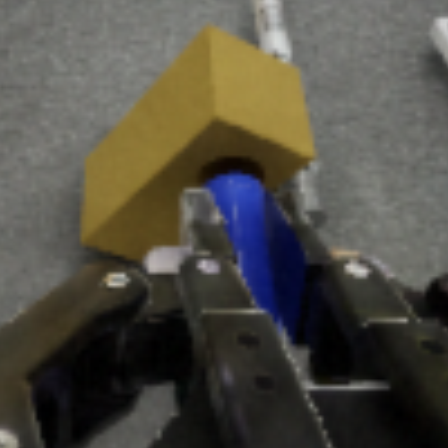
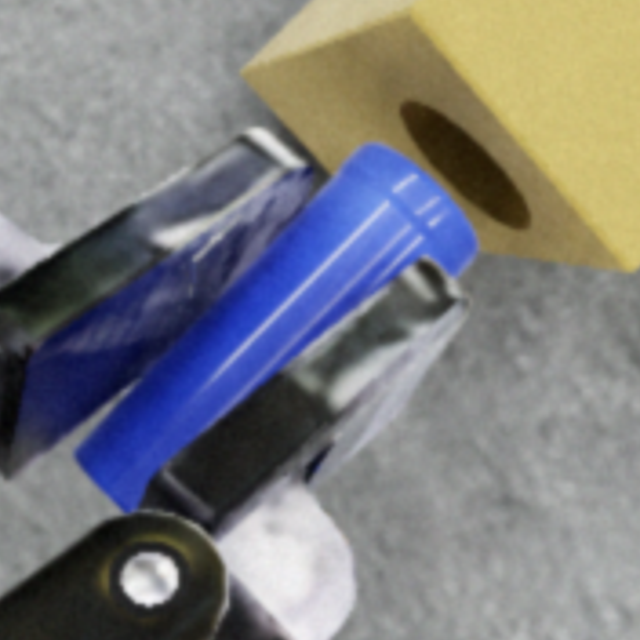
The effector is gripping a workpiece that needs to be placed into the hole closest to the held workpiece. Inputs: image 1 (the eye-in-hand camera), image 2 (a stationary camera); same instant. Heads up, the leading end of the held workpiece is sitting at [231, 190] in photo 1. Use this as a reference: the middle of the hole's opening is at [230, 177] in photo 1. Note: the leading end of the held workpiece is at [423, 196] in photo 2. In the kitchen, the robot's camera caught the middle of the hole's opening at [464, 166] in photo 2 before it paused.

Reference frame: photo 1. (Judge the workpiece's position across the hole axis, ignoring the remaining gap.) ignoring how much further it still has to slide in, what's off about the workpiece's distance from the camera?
it's too close
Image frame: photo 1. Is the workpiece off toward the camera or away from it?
toward
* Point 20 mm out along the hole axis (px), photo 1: [236, 237]
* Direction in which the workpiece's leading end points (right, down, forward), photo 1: [0.01, -0.78, 0.63]
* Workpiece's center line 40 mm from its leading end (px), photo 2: [161, 468]
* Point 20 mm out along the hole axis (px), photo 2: [337, 296]
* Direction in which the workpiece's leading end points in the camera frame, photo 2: [0.68, -0.72, 0.13]
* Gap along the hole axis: 6.0 mm
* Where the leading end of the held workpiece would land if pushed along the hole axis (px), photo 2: [461, 157]
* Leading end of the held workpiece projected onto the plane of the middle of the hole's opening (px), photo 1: [229, 173]
